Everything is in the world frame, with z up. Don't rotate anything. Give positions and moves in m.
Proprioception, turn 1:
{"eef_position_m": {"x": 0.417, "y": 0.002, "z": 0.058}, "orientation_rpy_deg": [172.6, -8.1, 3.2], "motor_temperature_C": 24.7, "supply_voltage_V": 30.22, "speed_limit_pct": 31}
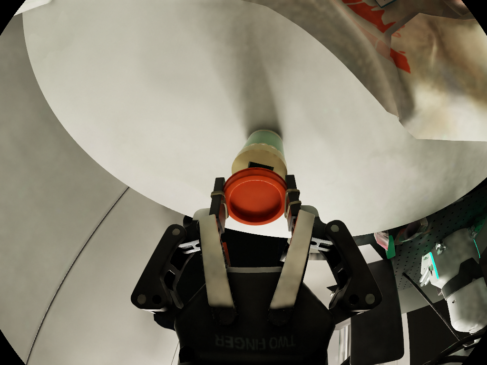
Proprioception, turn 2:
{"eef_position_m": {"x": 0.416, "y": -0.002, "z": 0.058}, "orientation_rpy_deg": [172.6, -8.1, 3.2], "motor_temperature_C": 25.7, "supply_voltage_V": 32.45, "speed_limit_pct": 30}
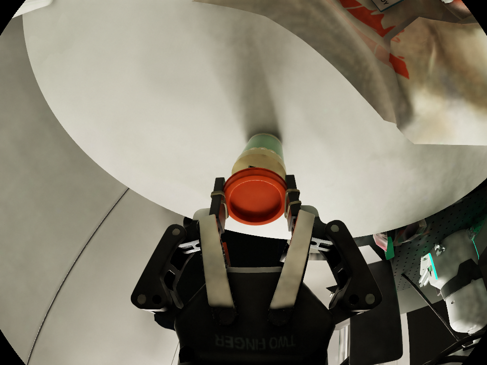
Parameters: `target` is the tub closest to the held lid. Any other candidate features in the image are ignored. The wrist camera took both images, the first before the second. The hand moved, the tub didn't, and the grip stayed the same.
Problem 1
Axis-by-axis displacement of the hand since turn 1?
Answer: {"x": -0.001, "y": -0.004, "z": 0.000}
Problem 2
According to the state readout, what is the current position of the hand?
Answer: {"x": 0.416, "y": -0.002, "z": 0.058}
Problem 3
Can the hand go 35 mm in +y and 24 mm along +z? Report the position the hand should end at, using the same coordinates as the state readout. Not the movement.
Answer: {"x": 0.416, "y": 0.033, "z": 0.082}
